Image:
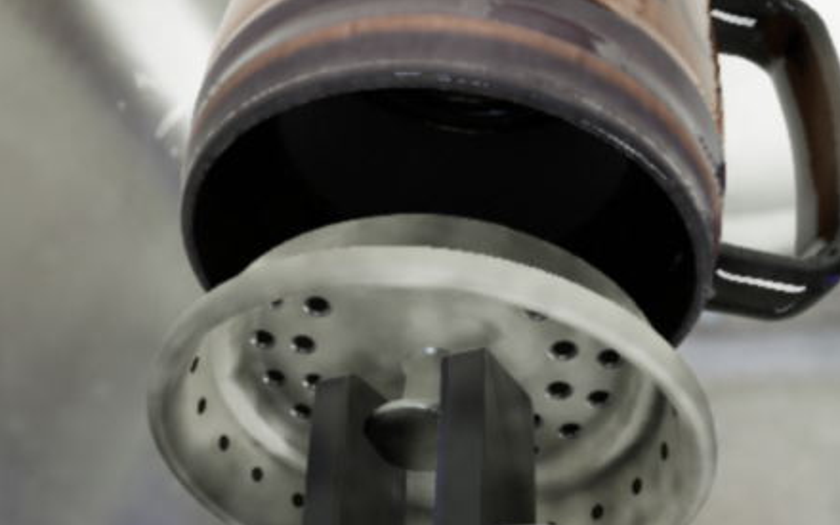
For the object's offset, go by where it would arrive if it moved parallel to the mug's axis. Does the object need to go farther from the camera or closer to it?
Closer to the camera, by 6.1 mm.
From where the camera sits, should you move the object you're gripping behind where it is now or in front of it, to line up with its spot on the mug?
In front
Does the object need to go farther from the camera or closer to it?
Closer to the camera, by 6.1 mm.
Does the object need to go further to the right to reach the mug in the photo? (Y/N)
N
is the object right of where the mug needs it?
yes
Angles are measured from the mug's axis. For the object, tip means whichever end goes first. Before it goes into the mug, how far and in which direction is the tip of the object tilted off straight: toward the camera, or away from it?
11° away from the camera
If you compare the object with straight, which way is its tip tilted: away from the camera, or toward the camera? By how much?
Away from the camera, 11 degrees
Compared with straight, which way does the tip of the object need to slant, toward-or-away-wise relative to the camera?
Toward the camera
